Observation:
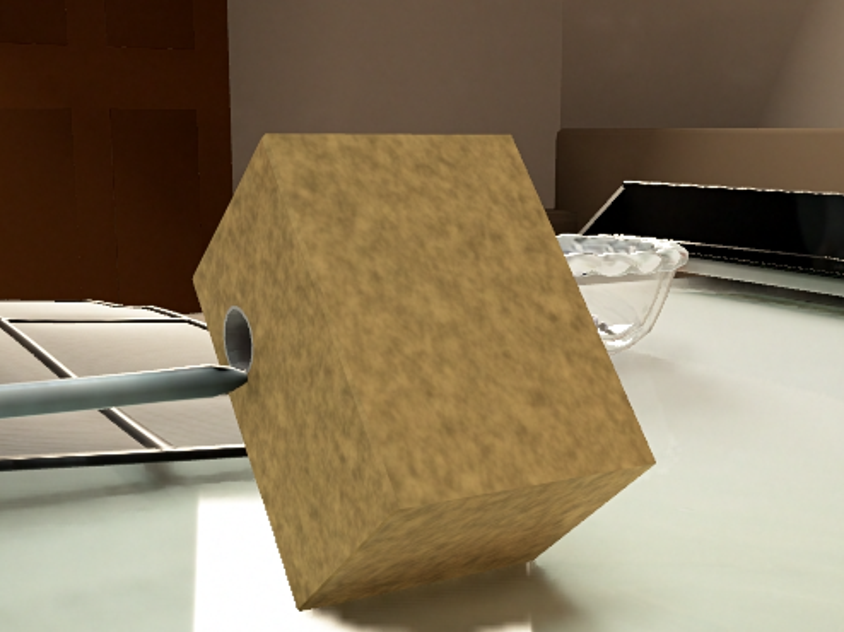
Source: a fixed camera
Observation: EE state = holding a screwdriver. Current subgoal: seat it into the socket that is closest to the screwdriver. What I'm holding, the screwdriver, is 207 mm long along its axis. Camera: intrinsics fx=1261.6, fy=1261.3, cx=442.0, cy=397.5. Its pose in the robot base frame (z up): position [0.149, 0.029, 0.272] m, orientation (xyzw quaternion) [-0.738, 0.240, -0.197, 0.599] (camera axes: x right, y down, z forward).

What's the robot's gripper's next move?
Shift the screwdriver 6 mm toward the top of the picture and 2 mm away from the viewer. Then slide it straight in.
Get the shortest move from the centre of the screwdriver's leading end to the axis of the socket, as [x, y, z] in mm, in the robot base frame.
[0.2, 3.5, 5.5]
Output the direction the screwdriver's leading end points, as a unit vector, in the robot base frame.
[1.00, -0.09, -0.01]
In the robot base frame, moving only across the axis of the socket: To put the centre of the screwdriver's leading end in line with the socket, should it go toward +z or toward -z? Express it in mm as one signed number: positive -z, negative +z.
-5
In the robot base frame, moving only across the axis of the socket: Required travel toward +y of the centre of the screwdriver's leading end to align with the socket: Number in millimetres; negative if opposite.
3
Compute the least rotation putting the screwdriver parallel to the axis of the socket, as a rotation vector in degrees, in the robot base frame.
[0, 0, 2]
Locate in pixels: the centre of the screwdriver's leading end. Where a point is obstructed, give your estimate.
(246, 377)
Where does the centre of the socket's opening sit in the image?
(238, 341)
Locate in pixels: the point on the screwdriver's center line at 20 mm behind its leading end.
(125, 388)
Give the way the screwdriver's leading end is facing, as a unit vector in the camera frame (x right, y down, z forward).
[0.86, -0.10, 0.51]
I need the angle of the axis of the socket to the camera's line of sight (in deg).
67°
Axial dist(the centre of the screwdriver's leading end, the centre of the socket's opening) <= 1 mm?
Yes
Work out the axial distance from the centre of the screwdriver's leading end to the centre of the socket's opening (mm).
0 mm
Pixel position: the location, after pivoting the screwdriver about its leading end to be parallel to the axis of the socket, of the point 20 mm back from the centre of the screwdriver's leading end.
(126, 390)
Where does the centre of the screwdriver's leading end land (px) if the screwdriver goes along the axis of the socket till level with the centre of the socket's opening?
(247, 377)
